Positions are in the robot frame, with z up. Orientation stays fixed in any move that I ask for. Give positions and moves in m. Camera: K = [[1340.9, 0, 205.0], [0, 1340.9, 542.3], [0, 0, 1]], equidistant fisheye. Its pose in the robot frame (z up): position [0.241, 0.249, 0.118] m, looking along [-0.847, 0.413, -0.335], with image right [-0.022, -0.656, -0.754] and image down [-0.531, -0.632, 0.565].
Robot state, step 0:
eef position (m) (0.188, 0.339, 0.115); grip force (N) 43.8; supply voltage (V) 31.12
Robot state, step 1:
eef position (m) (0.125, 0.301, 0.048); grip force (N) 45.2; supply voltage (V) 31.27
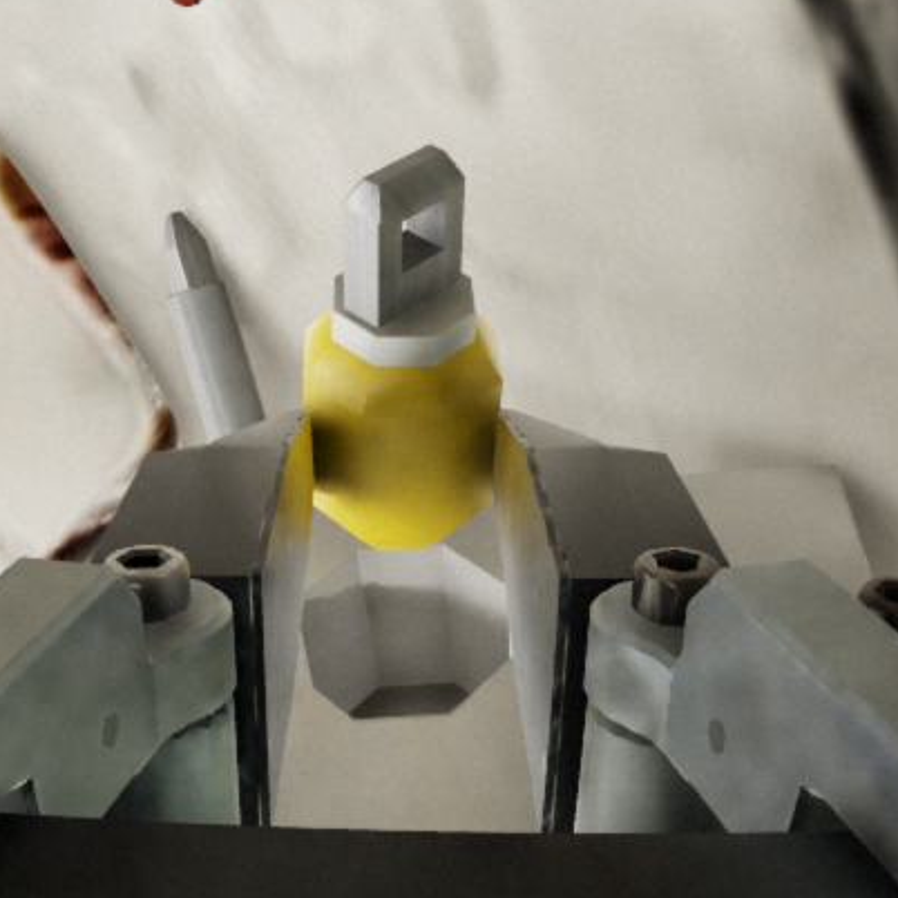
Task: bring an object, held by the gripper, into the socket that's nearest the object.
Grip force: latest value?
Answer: 45.2 N

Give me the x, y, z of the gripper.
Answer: (0.125, 0.301, 0.048)
